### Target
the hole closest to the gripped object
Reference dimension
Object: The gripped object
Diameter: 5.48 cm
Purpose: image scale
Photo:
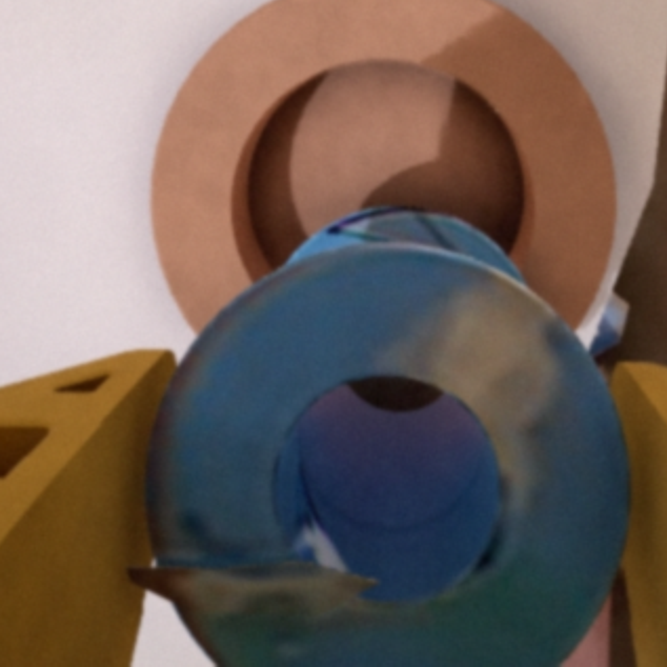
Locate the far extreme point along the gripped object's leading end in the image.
(383, 490)

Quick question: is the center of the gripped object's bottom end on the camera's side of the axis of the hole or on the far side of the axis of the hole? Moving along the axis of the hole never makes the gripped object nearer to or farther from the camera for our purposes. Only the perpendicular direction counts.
far side

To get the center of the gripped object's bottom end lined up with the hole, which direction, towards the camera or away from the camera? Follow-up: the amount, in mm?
towards, 25 mm

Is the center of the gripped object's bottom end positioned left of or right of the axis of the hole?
right

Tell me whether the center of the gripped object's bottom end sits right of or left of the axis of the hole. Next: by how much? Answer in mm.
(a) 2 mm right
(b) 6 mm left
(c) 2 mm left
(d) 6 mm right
d

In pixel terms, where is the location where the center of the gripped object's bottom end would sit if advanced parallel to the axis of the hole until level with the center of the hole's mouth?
(400, 332)

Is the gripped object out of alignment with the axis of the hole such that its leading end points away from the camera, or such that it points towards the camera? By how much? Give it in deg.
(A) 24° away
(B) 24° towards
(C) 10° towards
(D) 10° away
D

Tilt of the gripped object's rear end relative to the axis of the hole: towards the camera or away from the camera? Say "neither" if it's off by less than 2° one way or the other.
towards

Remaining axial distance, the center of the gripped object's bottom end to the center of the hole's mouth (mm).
Can't tell exactly from nearly end-on: roughly 0 to 11 mm. A look from the side would settle it.

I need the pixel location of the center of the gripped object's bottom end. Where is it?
(399, 347)

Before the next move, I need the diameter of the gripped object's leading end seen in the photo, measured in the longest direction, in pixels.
286 px

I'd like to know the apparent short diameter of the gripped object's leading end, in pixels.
280 px

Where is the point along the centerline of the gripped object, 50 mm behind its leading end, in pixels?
(389, 459)

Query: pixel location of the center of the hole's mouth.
(382, 211)
